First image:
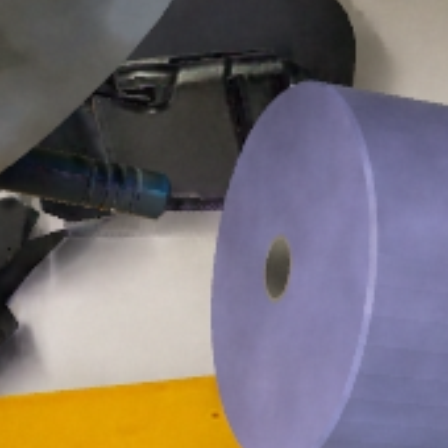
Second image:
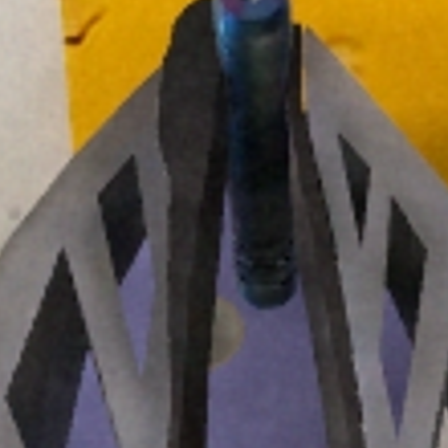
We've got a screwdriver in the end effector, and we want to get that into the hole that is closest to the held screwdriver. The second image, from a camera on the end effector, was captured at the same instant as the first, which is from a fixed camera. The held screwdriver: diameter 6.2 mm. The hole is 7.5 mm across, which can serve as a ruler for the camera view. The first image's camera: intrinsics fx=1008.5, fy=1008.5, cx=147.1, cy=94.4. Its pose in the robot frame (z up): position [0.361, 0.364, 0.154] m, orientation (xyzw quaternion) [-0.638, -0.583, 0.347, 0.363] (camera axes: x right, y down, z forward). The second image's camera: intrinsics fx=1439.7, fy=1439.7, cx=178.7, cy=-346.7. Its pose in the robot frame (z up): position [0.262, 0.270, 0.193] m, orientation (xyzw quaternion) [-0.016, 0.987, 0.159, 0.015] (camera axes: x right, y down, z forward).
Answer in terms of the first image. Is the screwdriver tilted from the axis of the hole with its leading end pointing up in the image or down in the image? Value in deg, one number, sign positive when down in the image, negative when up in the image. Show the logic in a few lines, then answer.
Leading end at [162, 197]
20 mm back along its center line: [12, 166]
If it were straight, that would be at [9, 175]
The difference has a component of 8.5 px up in the image
At about 8.14 px/mm, that's 8.5 / 8.14 = 1.0 mm
Its back end leans asin(1.0 / 20) = 3° that way, so its leading end points down in the image
So: 3
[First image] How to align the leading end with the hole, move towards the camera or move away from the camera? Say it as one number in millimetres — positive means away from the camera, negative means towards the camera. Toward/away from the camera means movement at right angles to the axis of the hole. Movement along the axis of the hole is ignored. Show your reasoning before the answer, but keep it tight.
The first image: leading end at [162, 197], hole at [277, 268]
The second image: leading end at [267, 280], hole at [203, 331]
Let g be the gap along the axis, d the offset away from the first image's camera, and s the offset downward in the first image
s ≈ -7.0 mm
In the first image it looks 15.4 mm out along the axis: 0.92 g + 0.4 d + 0.01 s = 15.4
In the second image it looks 6.6 mm across the axis (right is positive): 0.87 d - 0.5 s = 6.6
Solving: g = 15.3 mm, d = 3.6 mm
So: -3.6
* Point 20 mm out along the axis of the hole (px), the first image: [128, 249]
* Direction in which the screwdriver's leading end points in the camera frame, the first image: [0.93, 0.22, 0.30]
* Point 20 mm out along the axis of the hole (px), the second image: [194, 219]
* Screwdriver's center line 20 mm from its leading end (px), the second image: [260, 168]
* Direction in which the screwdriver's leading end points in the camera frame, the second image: [0.07, 0.77, 0.63]
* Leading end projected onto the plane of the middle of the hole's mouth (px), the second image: [269, 365]
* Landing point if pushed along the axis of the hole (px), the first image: [272, 212]
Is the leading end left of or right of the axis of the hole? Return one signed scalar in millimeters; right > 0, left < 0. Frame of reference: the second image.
6.8
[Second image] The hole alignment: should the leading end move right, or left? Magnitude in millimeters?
6.8 mm left
